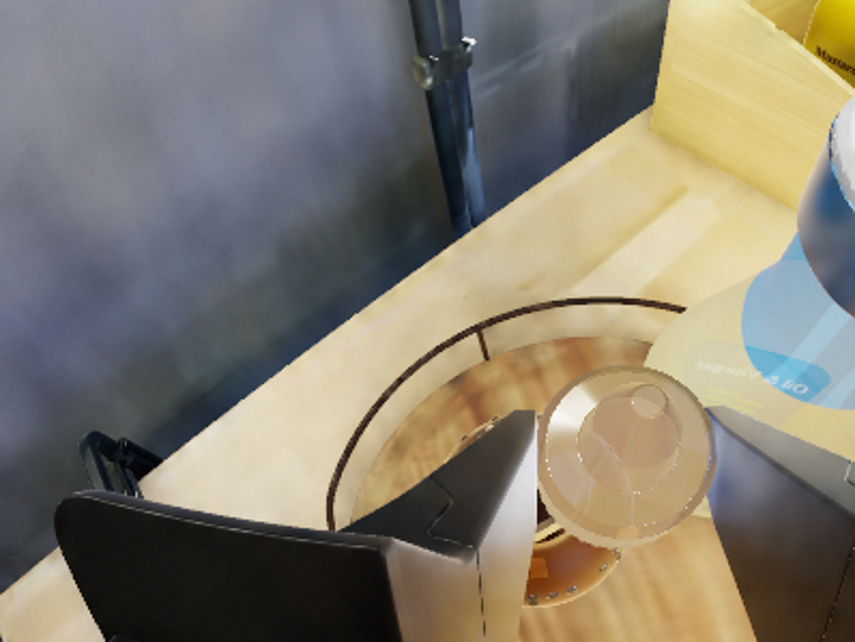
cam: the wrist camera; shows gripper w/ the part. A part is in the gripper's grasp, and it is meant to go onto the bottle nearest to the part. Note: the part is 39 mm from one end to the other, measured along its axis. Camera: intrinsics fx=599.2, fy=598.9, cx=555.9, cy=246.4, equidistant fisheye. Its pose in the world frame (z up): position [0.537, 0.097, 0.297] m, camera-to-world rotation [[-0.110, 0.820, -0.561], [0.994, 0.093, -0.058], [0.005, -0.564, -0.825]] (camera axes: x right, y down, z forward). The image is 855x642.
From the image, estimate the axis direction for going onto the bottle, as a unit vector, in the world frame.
[0.00, 0.00, -1.00]
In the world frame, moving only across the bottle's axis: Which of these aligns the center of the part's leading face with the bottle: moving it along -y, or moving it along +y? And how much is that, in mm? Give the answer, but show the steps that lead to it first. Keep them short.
Move right ≈ -17.3 mm, along [-0.11, 0.99, 0.00]
Move toward the bottom of the picture ≈ -0.6 mm, along [0.99, 0.11, 0.00]
y: -17.3 × 0.99 + -0.6 × 0.11 = -17.2 mm
Final answer: -y, 17.2 mm
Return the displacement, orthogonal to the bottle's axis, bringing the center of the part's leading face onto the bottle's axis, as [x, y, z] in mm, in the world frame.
[1.3, -17.2, 0.0]
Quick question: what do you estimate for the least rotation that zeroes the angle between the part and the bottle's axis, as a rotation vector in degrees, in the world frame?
[0, 0, 0]
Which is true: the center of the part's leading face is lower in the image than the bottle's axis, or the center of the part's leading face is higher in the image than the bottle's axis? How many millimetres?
lower, 0.6 mm
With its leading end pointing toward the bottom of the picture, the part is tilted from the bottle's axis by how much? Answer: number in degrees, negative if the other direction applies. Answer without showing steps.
0
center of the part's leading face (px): (617, 469)
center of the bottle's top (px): (525, 471)
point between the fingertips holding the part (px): (607, 437)
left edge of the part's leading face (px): (534, 469)
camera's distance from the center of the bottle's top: 11.7 cm
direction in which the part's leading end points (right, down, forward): [-0.01, 0.56, 0.83]
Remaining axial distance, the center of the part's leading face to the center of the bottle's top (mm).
Unclear when looking along the axis: probably 2 to 15 mm. A look from the side would help.
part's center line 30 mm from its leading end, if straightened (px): (638, 420)
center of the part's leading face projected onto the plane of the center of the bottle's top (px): (615, 473)
